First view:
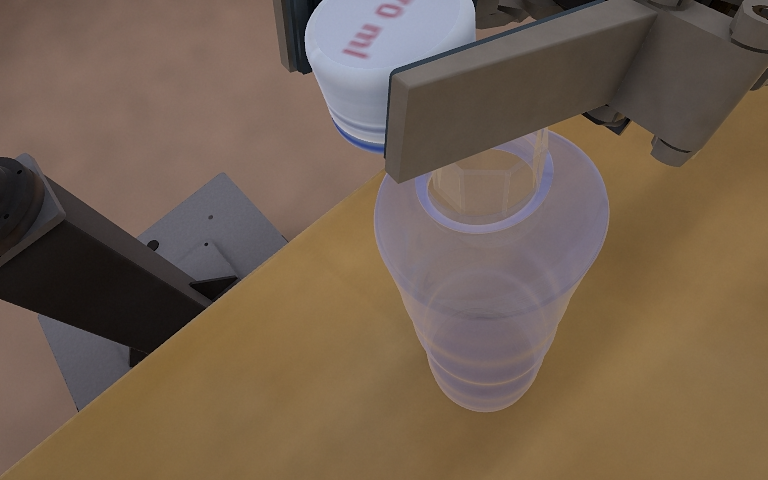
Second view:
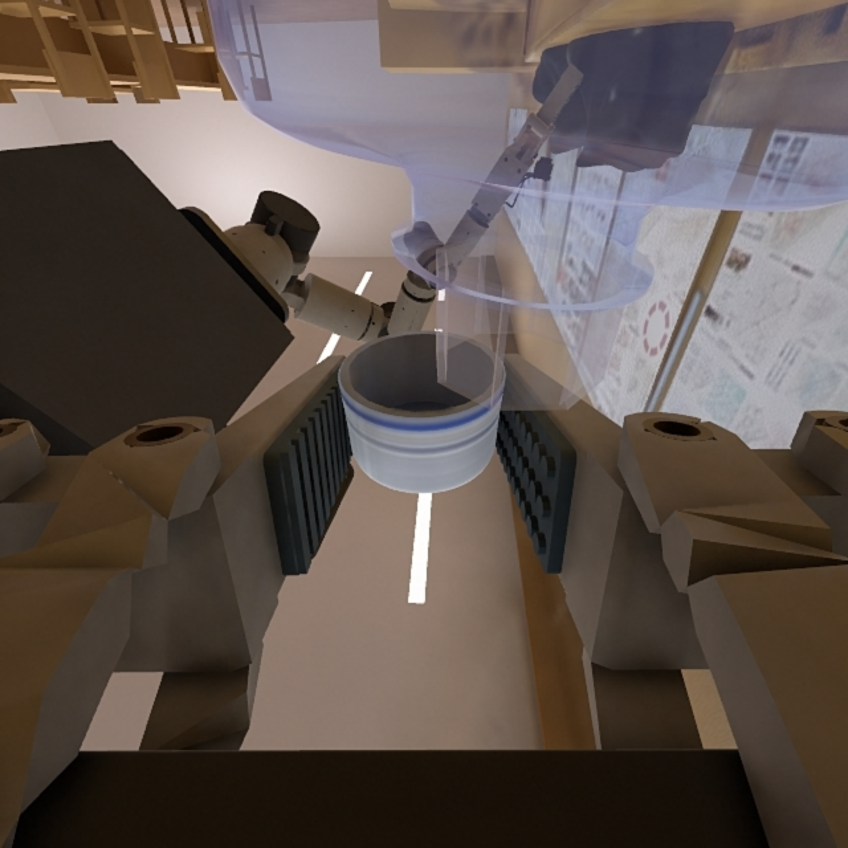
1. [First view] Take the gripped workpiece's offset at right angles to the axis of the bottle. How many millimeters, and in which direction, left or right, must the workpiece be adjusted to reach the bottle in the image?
18.6 mm, right
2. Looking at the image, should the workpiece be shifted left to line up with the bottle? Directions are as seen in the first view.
No
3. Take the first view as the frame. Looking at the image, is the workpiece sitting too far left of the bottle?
Yes
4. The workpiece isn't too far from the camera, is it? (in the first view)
Yes, it is.
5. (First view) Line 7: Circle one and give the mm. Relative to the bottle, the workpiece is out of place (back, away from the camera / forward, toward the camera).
Back, away from the camera, 6.5 mm
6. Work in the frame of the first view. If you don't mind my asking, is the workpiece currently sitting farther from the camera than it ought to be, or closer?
farther
